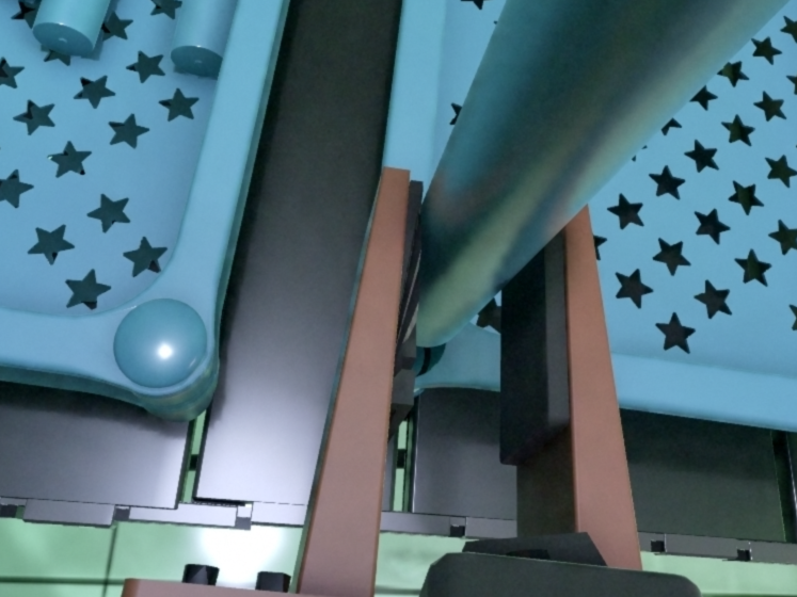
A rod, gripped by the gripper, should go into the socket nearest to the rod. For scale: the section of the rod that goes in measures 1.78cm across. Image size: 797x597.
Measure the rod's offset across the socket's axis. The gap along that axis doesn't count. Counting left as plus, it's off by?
-2.2 mm
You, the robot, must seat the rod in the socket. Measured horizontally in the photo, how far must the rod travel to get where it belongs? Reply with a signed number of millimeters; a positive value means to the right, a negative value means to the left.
-2.2 mm
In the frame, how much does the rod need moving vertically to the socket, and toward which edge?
2.5 mm, toward the bottom edge
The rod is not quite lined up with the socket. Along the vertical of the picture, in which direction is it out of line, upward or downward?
Upward
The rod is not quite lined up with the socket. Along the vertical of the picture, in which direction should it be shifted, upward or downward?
Downward
